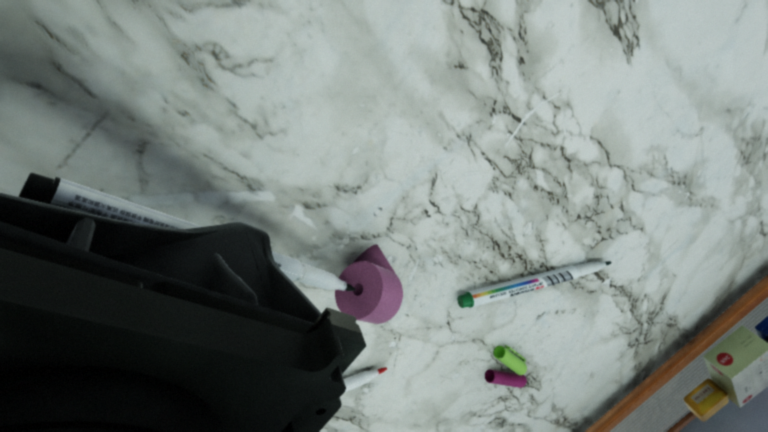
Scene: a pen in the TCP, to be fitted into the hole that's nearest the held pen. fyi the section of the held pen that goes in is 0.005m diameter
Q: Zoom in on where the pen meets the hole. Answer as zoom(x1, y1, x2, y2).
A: zoom(290, 250, 390, 350)
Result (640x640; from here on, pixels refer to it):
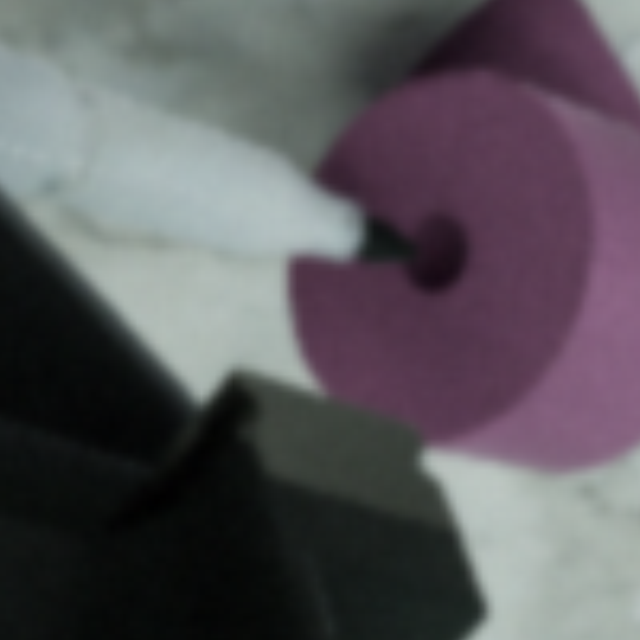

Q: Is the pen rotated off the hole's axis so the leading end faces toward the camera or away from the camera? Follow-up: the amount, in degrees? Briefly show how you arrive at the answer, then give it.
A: If it were straight, the pen would be seen about 37° from end-on
It's seen about 51° from end-on
Its tail end leans 51 - 37 = 14° away from the camera, so its leading end points toward the camera
Answer: Toward, 14 degrees

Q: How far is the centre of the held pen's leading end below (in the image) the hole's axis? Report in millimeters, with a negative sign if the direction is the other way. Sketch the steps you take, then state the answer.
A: Leading end at (413, 253), hole at (436, 253)
Gap along the axis ≈ 2.7 mm
Pushed straight in, it lands at (433, 259)
Its miss has a component of 6.4 px down in the image
Scale that way ≈ 12.85 px/mm
Offset = 6.4 / 12.85 = 0.5 mm
Answer: 0.5
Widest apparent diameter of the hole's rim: 80 px
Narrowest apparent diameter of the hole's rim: 63 px
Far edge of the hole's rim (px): (405, 244)
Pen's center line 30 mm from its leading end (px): (103, 155)
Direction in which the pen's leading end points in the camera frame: [0.70, 0.34, 0.63]
